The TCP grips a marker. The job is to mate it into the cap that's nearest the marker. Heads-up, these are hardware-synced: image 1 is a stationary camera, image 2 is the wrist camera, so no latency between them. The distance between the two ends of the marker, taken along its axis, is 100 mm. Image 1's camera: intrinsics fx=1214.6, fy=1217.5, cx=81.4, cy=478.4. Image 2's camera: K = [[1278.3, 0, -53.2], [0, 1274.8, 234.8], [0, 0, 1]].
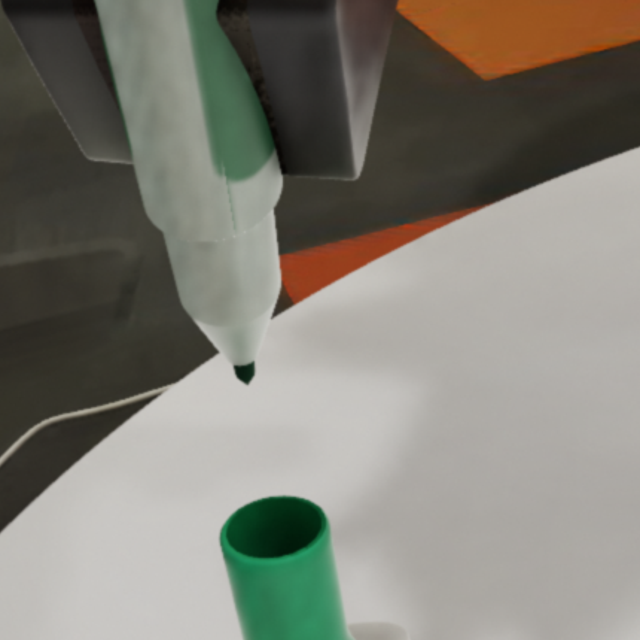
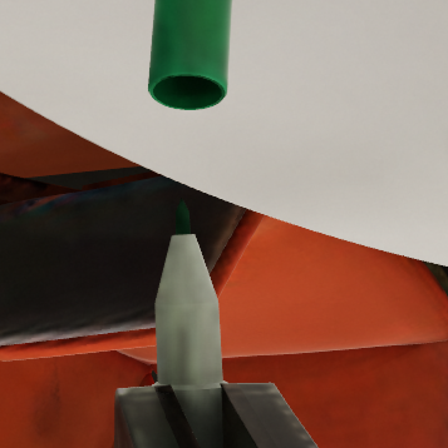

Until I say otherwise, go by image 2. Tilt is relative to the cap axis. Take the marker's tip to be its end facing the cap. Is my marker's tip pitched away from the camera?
No.

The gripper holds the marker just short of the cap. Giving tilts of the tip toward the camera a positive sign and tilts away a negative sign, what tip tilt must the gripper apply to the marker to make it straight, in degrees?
-22.9°

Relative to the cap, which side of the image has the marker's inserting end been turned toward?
Left

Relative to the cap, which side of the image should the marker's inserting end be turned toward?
Right
